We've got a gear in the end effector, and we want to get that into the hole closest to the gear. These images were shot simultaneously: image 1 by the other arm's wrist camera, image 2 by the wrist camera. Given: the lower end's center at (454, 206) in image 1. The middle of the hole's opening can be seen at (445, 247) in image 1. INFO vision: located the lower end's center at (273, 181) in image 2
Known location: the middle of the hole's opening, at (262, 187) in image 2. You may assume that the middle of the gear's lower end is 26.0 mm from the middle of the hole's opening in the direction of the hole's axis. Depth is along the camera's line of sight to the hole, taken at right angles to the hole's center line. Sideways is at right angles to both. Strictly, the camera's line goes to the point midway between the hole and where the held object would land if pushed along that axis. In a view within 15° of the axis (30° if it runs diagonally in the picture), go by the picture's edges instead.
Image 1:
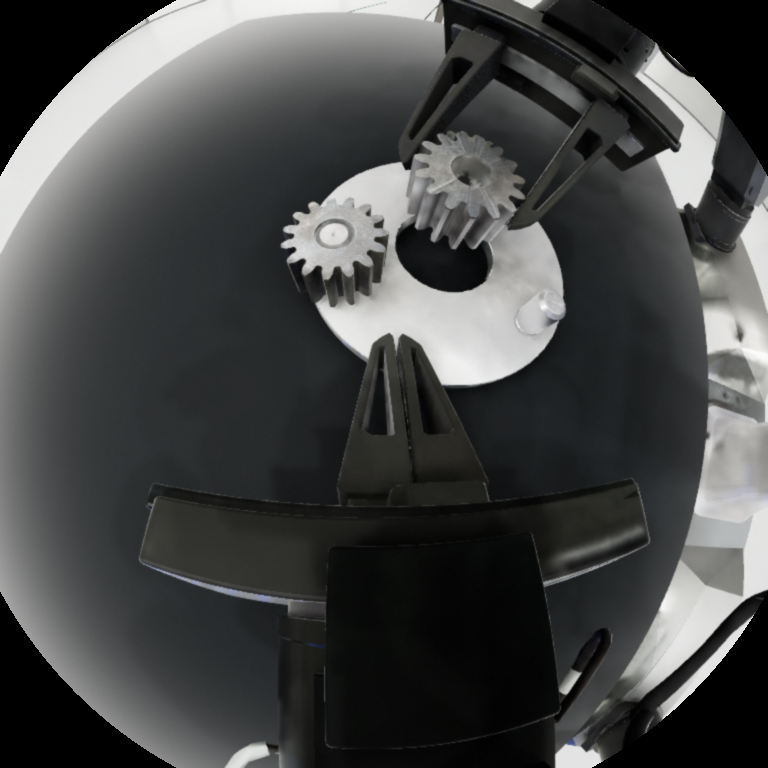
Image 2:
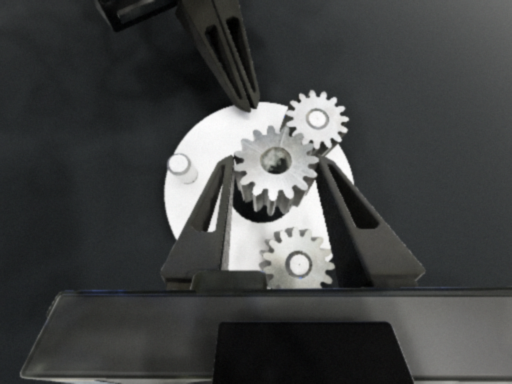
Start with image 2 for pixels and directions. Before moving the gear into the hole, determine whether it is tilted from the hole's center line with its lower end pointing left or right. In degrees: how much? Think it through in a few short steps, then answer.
Lower end at (273, 181)
20 mm back along its center line: (275, 166)
If it were straight, that would be at (278, 172)
The difference has a component of 3.2 px left
At about 1.93 px/mm, that's 3.2 / 1.93 = 1.7 mm
Its top leans asin(1.7 / 20) = 5° that way, so its lower end points right
Final answer: Right, 5°

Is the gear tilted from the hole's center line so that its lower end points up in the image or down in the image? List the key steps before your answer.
Lower end at (273, 181)
20 mm back along its center line: (275, 166)
If it were straight, that would be at (278, 172)
The difference has a component of 6.2 px up in the image
At about 1.87 px/mm, that's 6.2 / 1.87 = 3.3 mm
Its top leans asin(3.3 / 20) = 9° that way, so its lower end points down in the image
Final answer: Down

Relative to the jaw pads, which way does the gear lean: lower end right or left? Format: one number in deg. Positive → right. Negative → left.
0

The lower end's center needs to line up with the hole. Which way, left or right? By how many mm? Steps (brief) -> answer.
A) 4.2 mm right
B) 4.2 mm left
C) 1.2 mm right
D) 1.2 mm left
Lower end at (273, 181), hole at (262, 187)
Gap along the axis ≈ 26.0 mm
Pushed straight in, it lands at (268, 190)
Its miss has a component of 5.8 px right
Scale that way ≈ 1.39 px/mm
Offset = 5.8 / 1.39 = 4.2 mm
Final answer: B
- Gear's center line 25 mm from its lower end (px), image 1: (471, 172)
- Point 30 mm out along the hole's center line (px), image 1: (463, 208)
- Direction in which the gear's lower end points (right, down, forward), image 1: [-0.04, -0.02, 1.00]
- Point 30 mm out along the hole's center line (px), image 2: (266, 176)
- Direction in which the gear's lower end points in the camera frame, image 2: [0.02, 0.36, 0.93]
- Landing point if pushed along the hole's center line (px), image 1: (440, 240)

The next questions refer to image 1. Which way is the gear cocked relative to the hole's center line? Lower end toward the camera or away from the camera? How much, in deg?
Away, 10°

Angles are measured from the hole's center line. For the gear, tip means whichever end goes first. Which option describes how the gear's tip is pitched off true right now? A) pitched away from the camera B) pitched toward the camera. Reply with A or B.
A
